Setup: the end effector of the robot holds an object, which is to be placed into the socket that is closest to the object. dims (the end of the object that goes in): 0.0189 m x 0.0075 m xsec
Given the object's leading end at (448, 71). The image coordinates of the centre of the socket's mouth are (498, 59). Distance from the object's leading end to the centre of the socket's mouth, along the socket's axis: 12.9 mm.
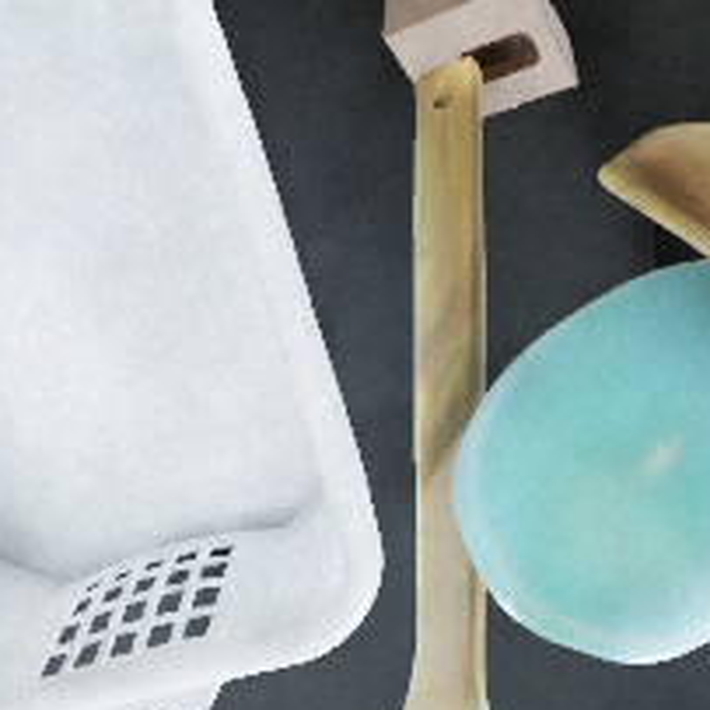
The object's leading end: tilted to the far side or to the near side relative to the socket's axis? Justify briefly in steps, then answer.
If it were straight, the object would be seen about 27° from end-on
It's seen about 35° from end-on
Its rear end leans 35 - 27 = 8° to the far side, so its leading end points to the near side
Final answer: near side
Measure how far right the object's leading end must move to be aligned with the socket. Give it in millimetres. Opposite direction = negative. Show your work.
Leading end at (448, 71), socket at (498, 59)
Gap along the axis ≈ 12.9 mm
Pushed straight in, it lands at (447, 53)
Its miss has a component of 50.5 px left
Scale that way ≈ 3.4 px/mm
Offset = 50.5 / 3.4 = 14.9 mm
Final answer: +14.9
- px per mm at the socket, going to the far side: 2.8
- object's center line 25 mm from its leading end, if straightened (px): (448, 110)
